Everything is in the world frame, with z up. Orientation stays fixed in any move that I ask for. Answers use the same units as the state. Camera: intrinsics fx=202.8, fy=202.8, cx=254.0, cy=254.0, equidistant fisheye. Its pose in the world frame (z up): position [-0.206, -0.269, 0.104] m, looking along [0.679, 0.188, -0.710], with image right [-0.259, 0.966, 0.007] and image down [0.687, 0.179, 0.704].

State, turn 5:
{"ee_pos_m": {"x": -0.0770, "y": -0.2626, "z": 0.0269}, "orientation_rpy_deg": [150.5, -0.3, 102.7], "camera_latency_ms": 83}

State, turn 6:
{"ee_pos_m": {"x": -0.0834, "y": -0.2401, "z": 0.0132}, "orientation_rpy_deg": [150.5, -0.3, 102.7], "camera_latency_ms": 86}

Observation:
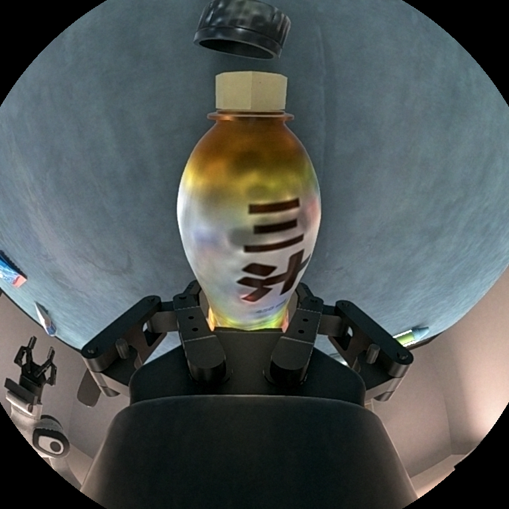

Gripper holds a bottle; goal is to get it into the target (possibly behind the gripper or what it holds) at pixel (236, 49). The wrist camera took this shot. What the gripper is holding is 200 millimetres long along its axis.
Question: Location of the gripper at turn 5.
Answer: {"x": -0.0770, "y": -0.2626, "z": 0.0269}

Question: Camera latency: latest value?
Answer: 86 ms
